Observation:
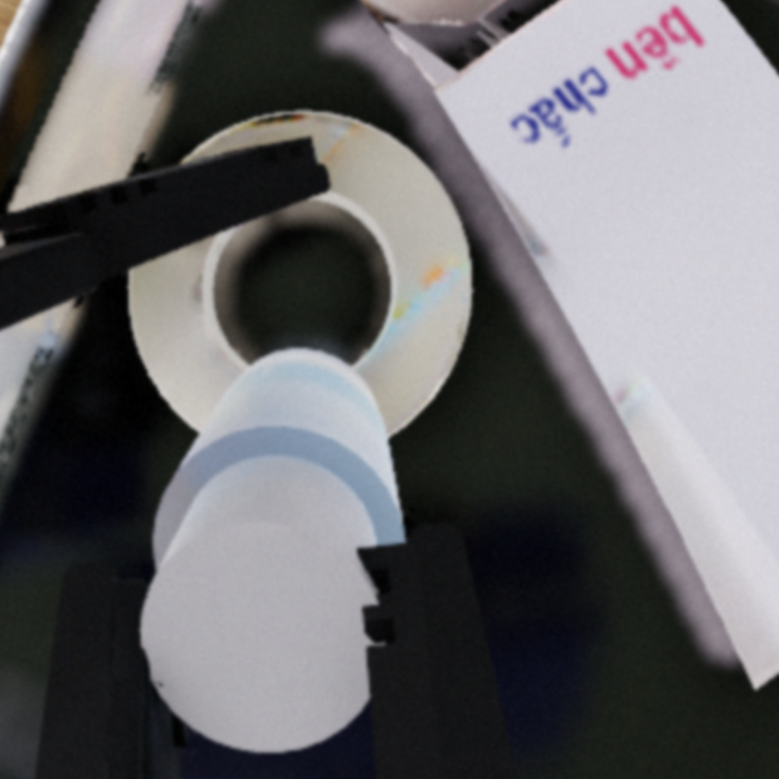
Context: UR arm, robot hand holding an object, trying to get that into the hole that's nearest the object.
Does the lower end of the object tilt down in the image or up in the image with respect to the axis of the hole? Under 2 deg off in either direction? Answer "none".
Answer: up
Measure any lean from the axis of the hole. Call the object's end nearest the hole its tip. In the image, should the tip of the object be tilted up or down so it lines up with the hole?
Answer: down
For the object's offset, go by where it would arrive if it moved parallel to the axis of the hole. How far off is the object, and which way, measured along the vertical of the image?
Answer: 19 mm toward the bottom
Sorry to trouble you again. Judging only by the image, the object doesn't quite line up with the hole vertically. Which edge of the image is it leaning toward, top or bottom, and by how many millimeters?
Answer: Bottom, 19 mm
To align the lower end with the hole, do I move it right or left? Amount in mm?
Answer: left, 1 mm
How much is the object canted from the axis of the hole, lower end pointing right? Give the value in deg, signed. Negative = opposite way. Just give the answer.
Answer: 1
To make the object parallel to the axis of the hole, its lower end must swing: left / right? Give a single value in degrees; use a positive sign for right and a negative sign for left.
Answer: -1
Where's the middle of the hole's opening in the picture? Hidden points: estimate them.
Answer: [298, 286]
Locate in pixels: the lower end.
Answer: [301, 426]
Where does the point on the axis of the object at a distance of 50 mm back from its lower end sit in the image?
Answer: [285, 514]
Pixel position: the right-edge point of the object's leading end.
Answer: [381, 427]
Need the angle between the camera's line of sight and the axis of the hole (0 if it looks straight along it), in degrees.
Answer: 2 deg
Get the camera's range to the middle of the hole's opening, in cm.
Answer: 17.0 cm
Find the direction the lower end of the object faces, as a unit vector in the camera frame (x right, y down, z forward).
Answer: [0.07, -0.33, 0.94]
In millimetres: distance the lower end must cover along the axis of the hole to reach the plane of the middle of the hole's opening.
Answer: Can't tell exactly when looking along the axis: roughly 0 to 10 mm. A side view would help.
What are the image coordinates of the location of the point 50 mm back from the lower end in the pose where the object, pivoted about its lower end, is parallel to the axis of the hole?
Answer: [291, 469]
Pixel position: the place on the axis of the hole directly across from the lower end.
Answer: [298, 285]
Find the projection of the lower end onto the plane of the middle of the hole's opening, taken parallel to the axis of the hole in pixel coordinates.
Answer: [302, 423]
